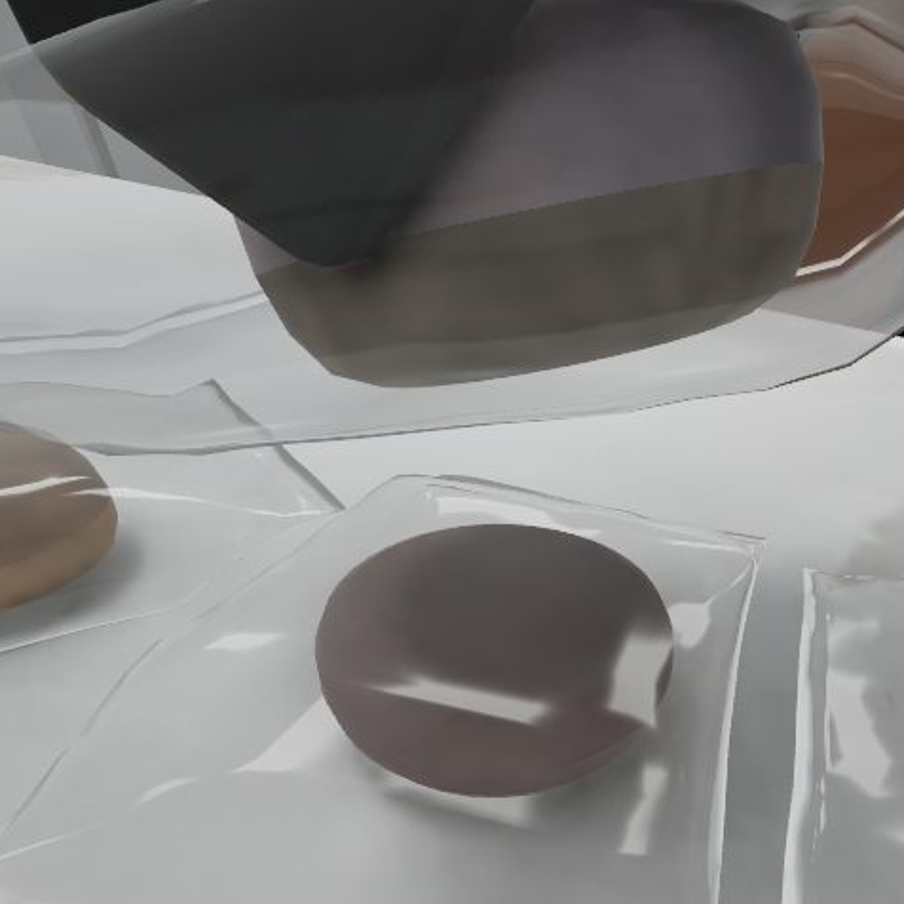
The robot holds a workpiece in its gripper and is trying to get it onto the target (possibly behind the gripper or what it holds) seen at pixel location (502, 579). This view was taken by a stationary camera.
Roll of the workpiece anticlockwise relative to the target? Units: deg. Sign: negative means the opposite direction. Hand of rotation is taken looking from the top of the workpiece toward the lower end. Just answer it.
-1.7
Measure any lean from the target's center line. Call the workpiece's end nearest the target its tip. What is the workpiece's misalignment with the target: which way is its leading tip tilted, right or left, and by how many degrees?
Right, 14.1 degrees
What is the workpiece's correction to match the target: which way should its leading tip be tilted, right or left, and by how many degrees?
Left, 14.1 degrees
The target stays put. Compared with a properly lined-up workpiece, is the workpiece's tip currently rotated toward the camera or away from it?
The tip is rotated 6.6° toward the camera.
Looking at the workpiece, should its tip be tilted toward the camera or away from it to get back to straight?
away
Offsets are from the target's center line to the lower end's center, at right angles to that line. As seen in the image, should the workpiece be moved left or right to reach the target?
Left
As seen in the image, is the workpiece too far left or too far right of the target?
Too far right
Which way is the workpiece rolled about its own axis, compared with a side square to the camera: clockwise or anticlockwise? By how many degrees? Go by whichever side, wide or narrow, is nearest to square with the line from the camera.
22.6 degrees clockwise
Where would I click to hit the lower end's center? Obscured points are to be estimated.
(563, 361)
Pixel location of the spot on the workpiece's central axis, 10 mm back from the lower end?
(531, 213)
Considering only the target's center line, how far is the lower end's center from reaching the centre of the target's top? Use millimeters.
22.0 mm
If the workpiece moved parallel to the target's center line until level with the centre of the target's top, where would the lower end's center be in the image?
(561, 577)
